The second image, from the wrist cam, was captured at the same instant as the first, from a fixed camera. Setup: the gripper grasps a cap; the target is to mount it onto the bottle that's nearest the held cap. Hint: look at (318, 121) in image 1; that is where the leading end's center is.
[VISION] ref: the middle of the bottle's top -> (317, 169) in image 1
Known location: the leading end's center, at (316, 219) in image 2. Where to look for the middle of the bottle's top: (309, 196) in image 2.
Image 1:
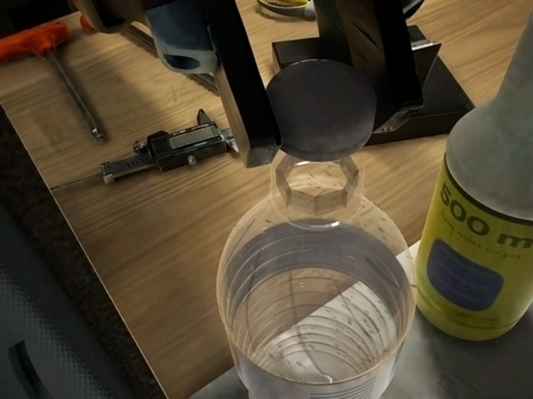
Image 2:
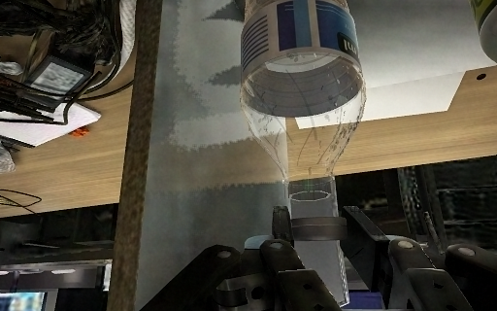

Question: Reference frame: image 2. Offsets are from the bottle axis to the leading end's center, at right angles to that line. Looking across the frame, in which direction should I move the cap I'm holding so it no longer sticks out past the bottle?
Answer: To the left.
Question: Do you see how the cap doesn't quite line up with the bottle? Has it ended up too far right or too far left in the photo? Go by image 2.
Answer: It's ended up too far right.
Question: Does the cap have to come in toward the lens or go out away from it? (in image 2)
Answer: out
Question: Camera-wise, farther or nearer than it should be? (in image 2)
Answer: Nearer
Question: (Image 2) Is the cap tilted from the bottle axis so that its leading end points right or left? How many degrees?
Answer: Right, 1 degree
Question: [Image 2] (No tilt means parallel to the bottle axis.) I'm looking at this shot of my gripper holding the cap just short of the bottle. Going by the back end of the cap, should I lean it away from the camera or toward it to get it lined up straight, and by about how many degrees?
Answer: Toward the camera, 6°
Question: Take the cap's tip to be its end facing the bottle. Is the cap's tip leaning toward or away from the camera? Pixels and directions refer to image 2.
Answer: It's leaning toward the camera.
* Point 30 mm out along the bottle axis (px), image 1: (319, 69)
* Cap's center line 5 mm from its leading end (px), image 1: (319, 106)
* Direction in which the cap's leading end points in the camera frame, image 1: [0.03, 0.58, 0.81]
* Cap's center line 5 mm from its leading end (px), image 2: (317, 230)
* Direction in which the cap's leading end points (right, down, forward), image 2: [-0.02, -0.97, 0.25]
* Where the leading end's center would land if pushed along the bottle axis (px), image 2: (314, 194)
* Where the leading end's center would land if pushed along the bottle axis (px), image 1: (317, 157)
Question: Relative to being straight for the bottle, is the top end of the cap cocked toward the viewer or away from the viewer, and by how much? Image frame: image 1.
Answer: Toward the viewer, 6°
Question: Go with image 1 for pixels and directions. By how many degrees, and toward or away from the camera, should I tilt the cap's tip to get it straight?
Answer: 6 degrees, toward the camera.
